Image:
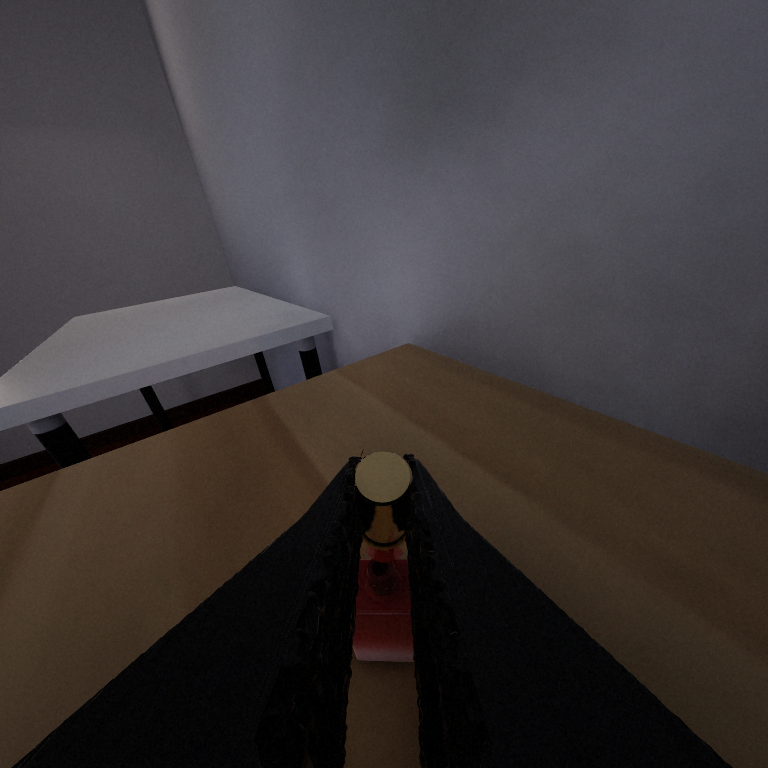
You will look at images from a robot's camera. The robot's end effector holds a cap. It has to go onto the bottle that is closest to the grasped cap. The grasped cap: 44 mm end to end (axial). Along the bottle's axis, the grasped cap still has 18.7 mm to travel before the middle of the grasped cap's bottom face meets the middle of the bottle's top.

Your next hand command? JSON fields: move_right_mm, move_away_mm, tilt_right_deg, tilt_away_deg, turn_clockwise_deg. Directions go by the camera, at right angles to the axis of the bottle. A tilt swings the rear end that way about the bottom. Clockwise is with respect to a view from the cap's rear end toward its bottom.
{"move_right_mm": -3.9, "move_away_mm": 0.9, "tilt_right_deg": -2, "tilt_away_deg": 19, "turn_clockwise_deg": 0}
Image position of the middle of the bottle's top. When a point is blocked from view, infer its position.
[380, 567]
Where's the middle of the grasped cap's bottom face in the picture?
[385, 535]
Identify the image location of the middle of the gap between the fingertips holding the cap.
[384, 472]
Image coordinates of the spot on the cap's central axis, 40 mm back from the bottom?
[382, 482]
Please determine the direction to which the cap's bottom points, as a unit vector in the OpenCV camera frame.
[0.02, 0.70, 0.71]
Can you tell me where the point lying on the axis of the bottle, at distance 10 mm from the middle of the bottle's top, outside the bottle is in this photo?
[376, 551]
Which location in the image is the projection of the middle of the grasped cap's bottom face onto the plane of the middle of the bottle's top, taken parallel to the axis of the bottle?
[390, 567]
